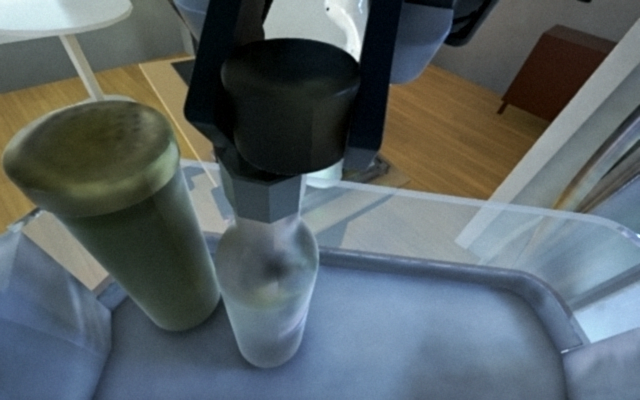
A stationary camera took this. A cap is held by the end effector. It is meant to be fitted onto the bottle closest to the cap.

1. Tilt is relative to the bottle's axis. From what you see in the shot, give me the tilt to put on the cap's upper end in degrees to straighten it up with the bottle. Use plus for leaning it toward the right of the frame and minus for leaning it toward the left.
3.5°

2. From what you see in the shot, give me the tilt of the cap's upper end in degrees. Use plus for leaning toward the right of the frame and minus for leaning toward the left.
-3.5°

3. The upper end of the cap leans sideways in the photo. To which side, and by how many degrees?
Left, 3.5°

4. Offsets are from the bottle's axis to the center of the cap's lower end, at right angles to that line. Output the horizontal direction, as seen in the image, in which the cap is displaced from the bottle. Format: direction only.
right

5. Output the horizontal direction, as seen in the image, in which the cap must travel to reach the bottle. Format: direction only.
left
